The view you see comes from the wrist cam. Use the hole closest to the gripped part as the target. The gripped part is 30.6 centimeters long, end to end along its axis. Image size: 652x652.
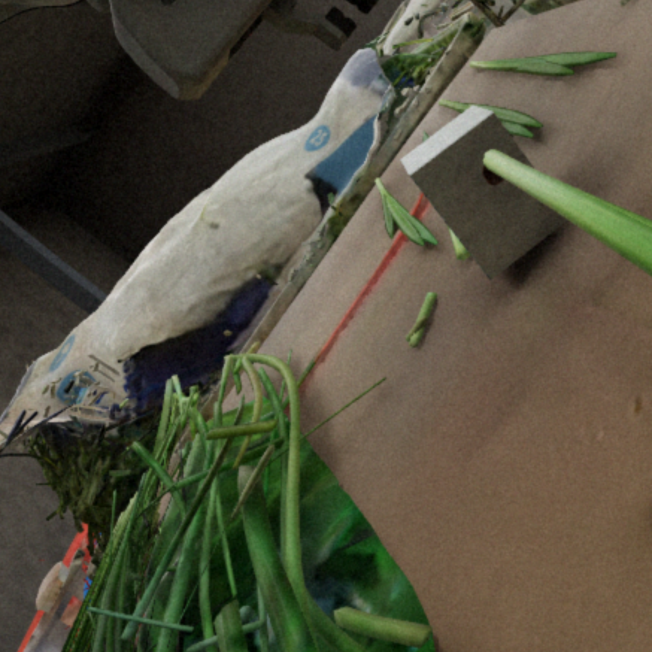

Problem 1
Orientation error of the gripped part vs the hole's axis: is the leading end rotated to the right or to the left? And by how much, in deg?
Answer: 1° left

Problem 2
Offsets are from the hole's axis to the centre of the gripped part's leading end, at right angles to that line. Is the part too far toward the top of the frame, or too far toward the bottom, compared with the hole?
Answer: Too far toward the top

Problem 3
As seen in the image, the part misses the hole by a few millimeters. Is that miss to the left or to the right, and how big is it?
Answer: To the left, 3 mm
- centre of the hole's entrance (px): [495, 170]
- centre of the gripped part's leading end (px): [491, 158]
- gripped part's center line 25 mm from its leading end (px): [516, 173]
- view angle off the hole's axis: 13°

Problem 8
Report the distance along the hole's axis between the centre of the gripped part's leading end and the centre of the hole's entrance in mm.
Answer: Hard to tell from nearly end-on: probably 3 to 23 mm. A side view would settle it.
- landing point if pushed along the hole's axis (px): [481, 152]
